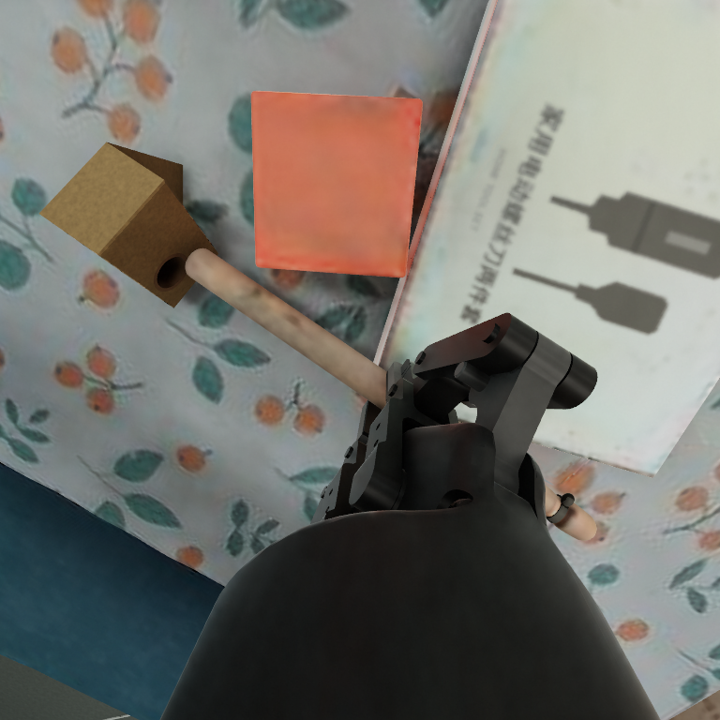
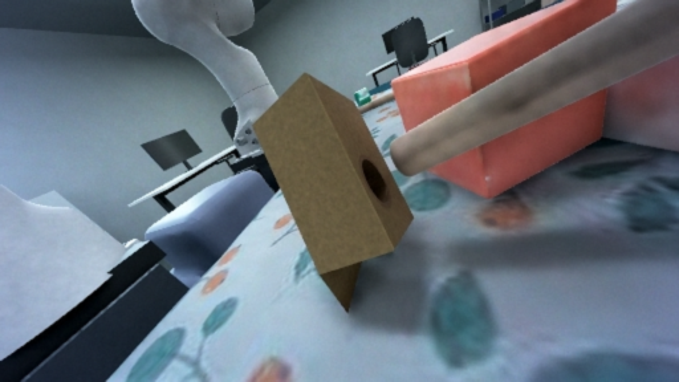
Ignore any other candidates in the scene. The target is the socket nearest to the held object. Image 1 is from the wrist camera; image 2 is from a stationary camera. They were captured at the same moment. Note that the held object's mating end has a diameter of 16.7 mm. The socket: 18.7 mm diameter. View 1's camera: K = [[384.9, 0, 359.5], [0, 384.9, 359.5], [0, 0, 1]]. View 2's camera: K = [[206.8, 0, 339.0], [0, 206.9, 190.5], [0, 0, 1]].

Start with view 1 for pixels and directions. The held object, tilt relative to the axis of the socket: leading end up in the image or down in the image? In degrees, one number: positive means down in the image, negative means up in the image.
-0.4
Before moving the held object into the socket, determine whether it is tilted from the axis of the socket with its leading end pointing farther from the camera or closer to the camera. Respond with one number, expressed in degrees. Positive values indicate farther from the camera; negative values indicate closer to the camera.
-1.5
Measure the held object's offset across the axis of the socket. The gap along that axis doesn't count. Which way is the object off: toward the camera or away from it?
Toward the camera, 2.7 mm.
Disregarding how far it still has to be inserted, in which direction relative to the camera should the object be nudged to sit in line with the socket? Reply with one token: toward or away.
away
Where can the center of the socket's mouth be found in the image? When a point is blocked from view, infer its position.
x=171, y=272
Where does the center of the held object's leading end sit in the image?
x=192, y=258
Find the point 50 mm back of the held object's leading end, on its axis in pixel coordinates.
x=271, y=312
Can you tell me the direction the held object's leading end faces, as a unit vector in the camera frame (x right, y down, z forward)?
[-0.82, -0.56, 0.07]
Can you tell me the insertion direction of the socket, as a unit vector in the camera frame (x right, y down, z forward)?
[-0.83, -0.55, 0.10]
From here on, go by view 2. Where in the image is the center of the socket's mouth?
x=376, y=180
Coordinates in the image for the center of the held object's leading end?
x=394, y=162
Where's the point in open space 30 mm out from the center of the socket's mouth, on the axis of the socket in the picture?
x=458, y=137
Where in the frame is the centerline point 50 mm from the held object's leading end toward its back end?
x=544, y=85
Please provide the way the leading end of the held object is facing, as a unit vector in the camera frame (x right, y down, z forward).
[-0.78, 0.40, 0.48]
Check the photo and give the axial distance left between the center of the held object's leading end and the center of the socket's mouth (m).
0.0066 m
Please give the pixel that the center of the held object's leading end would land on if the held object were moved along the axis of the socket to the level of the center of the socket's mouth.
x=380, y=170
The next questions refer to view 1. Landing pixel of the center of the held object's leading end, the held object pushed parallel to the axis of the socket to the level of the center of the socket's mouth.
x=182, y=252
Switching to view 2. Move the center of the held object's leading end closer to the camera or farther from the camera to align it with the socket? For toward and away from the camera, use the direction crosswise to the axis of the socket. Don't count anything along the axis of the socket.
closer
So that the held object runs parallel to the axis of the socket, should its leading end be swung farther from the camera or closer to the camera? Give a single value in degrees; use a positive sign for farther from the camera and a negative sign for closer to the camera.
-0.4
